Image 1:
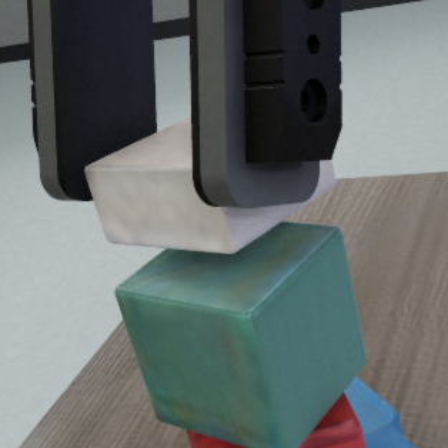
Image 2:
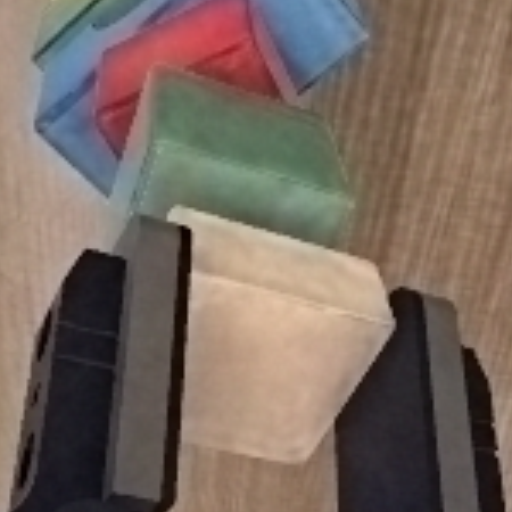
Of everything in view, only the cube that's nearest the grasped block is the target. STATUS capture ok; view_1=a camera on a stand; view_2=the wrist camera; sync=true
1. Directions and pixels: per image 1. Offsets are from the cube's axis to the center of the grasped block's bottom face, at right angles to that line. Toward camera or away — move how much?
5.6 mm toward the camera.

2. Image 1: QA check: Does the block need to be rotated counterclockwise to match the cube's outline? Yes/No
Yes

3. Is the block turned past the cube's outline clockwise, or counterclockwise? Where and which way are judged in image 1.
clockwise

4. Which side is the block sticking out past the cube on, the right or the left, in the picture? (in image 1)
right

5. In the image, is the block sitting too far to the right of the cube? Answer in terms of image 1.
Yes

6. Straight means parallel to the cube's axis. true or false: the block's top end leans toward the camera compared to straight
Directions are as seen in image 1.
false

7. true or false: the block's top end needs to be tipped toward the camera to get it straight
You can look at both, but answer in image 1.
true
